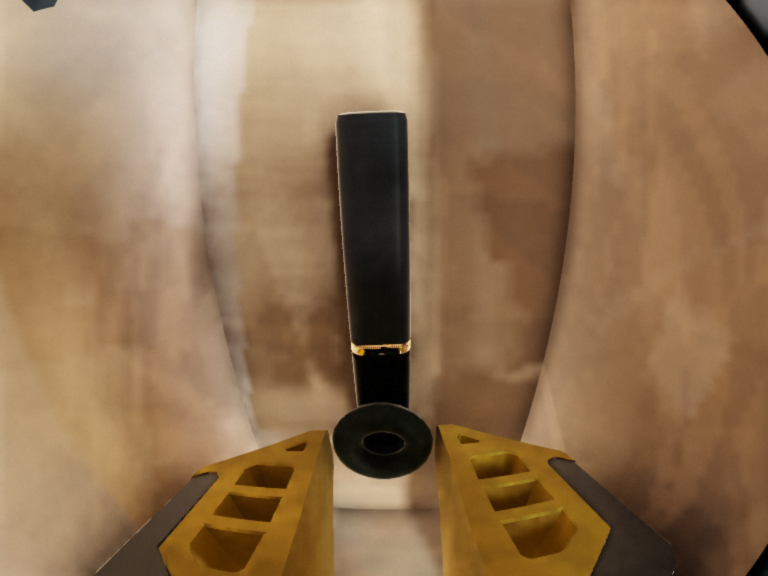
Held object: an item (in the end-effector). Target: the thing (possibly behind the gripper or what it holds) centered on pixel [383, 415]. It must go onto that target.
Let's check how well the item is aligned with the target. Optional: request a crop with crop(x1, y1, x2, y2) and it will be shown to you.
crop(270, 300, 530, 560)
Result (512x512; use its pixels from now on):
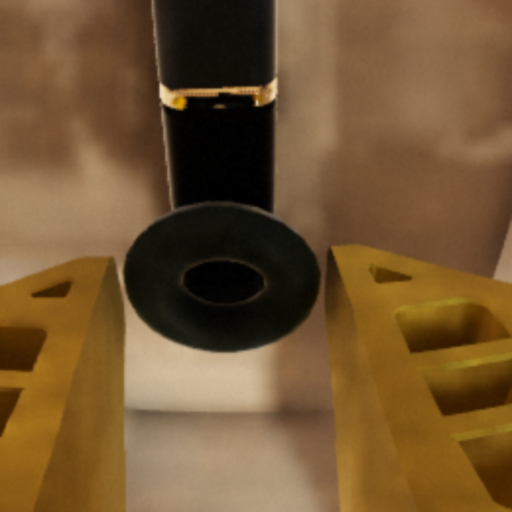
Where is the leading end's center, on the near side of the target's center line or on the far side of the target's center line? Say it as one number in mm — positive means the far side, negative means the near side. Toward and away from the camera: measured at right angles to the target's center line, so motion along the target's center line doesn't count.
3.3
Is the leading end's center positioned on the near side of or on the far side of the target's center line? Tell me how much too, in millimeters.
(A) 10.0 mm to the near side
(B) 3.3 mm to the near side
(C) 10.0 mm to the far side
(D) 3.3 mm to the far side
D
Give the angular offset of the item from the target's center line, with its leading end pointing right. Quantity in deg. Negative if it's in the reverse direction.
0
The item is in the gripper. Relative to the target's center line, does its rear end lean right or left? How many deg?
0°
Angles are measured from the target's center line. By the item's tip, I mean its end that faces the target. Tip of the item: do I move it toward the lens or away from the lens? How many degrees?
Toward the lens, 2°
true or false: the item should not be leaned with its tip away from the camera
true
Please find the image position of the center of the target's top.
(223, 227)
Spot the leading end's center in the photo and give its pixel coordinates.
(222, 266)
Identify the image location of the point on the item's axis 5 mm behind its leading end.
(223, 292)
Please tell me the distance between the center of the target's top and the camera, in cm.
9.8 cm
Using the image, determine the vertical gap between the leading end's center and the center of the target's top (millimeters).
4.6
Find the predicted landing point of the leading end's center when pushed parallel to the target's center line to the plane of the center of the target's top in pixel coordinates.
(221, 243)
